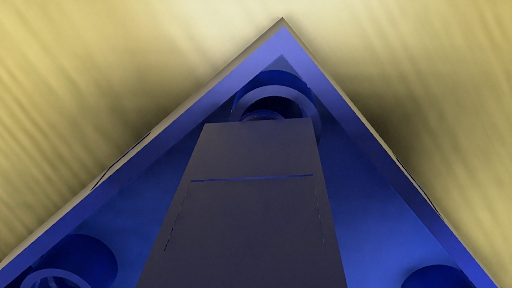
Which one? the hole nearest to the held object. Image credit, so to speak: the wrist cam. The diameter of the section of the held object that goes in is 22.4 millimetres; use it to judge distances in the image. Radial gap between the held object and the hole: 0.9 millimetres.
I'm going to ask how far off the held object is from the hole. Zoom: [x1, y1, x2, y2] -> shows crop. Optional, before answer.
[100, 8, 380, 288]
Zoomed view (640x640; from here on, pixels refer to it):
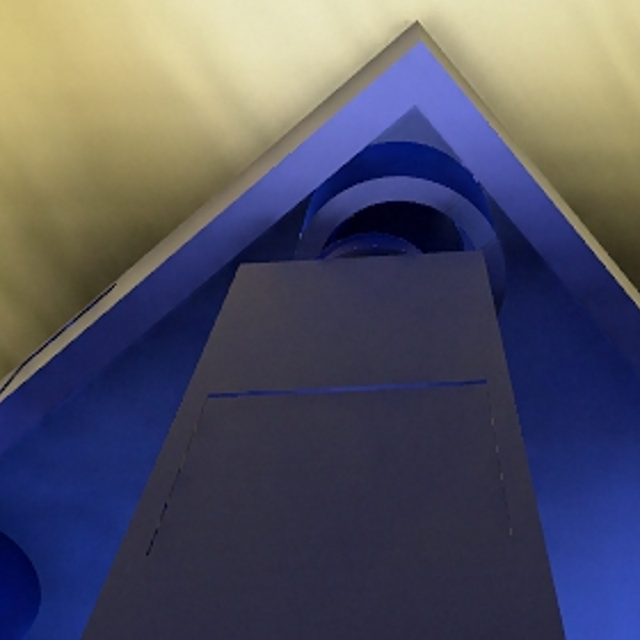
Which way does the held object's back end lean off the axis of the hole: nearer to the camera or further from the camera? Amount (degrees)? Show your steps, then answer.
If it were straight, the held object would be seen about 19° from end-on
It's seen about 21° from end-on
Its back end leans 21 - 19 = 2° further from the camera, so its leading end points nearer to the camera
Final answer: 2 degrees further
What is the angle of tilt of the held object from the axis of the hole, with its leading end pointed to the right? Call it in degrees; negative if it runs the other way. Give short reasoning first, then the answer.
Leading end at x=373, y=296
50 mm back along its center line: x=360, y=465
If it were straight, that would be at x=363, y=456
The difference has a component of 2.8 px to the left
At about 9.6 px/mm, that's 2.8 / 9.6 = 0.3 mm
Its back end leans asin(0.3 / 50) = 0° that way
Final answer: 0
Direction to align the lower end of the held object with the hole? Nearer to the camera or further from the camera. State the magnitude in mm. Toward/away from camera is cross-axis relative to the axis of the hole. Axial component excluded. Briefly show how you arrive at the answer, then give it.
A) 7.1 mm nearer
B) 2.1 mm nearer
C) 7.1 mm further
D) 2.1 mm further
Leading end at x=373, y=296, hole at x=398, y=281
Gap along the axis ≈ 0.8 mm
Pushed straight in, it lands at x=373, y=294
Its miss has a component of 13.5 px further from the camera
Scale that way ≈ 6.41 px/mm
Offset = 13.5 / 6.41 = 2.1 mm
Final answer: B
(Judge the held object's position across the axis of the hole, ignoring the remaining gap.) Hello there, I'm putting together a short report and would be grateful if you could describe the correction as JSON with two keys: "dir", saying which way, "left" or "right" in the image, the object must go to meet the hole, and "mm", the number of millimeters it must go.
{"dir": "right", "mm": 3.7}
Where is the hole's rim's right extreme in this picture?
x=482, y=283
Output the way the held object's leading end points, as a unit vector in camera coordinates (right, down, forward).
[0.04, -0.37, 0.93]
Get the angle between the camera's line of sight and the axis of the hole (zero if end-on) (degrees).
19
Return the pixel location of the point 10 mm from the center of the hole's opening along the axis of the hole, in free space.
x=398, y=304
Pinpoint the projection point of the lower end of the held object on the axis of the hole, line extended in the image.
x=398, y=283
